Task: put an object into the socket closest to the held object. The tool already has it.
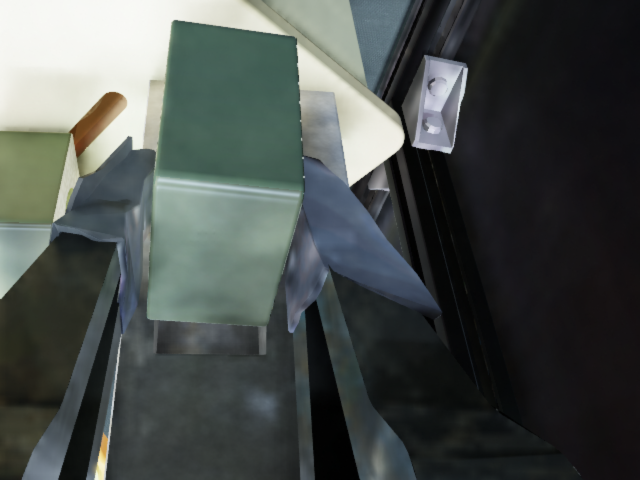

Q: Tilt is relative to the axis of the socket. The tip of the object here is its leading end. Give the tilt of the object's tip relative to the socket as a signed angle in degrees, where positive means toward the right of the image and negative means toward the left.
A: -3°
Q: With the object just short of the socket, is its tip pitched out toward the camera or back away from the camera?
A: Back away from the camera
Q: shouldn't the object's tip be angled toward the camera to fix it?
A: yes
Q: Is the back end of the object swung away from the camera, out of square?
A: No
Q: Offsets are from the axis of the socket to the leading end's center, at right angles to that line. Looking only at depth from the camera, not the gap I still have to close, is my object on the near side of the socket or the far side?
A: It's on the near side.
